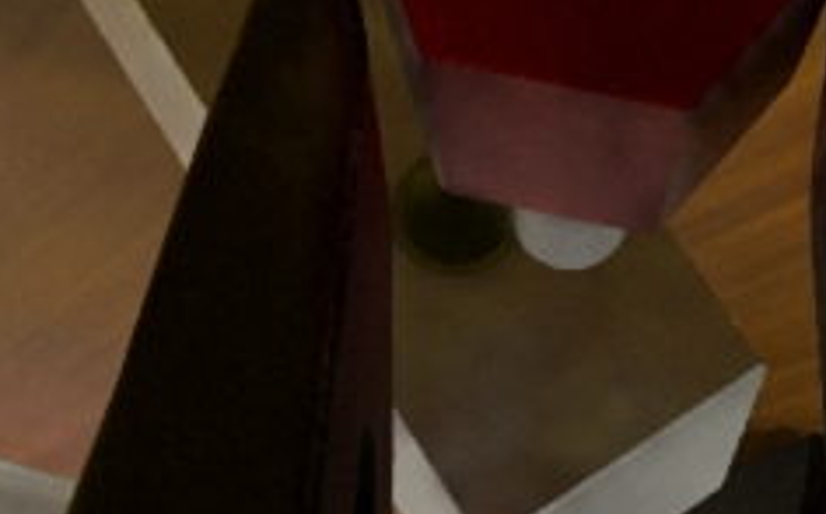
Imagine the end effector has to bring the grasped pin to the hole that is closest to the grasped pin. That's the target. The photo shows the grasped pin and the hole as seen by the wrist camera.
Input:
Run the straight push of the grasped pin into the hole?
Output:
No. Swing the grasped pin's tail end 9 degrees away from the camera, pivoting on its leading end. Shift the grasped pin 8.2 mm left and 7.4 mm away from the camera. Then push it straight in.
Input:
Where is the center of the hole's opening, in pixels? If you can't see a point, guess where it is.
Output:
(457, 211)
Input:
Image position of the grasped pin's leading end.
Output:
(570, 214)
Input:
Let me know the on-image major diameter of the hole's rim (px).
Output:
112 px
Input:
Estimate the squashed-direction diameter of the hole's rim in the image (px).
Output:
106 px
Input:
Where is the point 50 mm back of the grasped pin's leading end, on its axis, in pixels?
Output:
(586, 37)
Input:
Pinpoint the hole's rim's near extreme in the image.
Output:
(455, 265)
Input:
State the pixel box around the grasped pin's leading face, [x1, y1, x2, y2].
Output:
[512, 157, 627, 272]
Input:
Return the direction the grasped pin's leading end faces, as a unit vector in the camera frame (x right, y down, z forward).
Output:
[-0.03, 0.32, 0.95]
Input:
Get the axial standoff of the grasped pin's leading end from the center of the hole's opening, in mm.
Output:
21.9 mm
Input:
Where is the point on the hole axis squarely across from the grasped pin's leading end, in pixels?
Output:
(453, 110)
